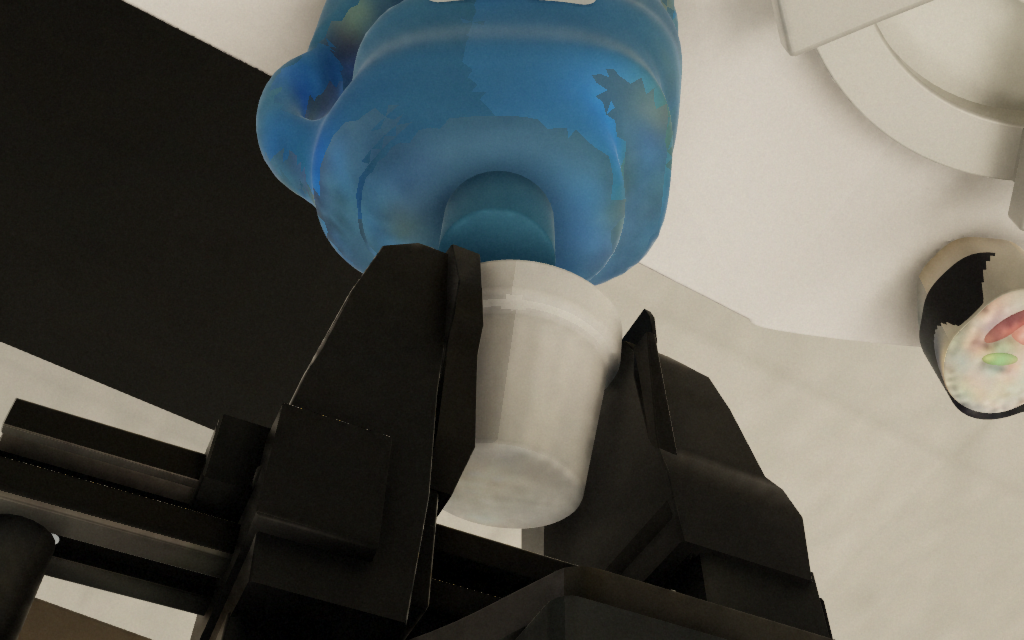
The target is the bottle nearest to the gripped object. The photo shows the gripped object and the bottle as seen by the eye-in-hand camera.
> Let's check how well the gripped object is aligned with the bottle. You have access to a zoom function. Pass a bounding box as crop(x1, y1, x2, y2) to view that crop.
crop(280, 40, 740, 500)
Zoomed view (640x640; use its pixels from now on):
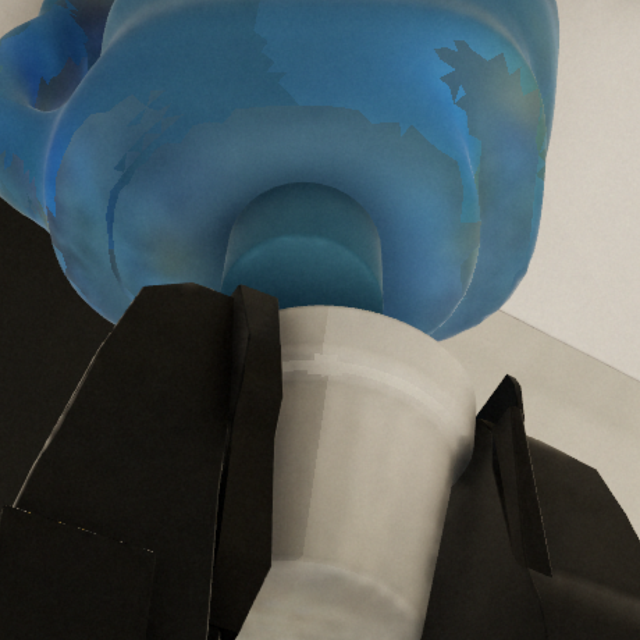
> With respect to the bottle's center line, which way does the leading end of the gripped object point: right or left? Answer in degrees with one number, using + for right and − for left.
+6
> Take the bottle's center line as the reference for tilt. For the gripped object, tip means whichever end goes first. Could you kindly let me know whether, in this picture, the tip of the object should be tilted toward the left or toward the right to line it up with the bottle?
The tip should be tilted toward the left.
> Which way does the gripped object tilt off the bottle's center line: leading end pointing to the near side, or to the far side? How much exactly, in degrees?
near side, 20°
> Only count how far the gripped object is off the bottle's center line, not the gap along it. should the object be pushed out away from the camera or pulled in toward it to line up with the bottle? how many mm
pulled in toward the camera, 4.4 mm
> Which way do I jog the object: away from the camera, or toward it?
toward
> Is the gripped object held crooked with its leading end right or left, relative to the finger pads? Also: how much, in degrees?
right, 1°
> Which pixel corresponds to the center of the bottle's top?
(300, 310)
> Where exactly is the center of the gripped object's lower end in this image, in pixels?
(338, 394)
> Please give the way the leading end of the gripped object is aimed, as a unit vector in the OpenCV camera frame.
[0.12, -0.78, 0.62]
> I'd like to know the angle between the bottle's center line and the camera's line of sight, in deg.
28°
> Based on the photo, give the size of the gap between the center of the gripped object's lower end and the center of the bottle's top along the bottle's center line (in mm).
7.7 mm
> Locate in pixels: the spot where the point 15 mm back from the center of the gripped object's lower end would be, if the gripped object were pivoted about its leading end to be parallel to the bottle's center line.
(338, 490)
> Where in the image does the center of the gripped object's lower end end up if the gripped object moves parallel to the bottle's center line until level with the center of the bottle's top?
(338, 352)
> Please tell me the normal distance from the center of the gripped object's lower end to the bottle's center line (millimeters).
5.7 mm
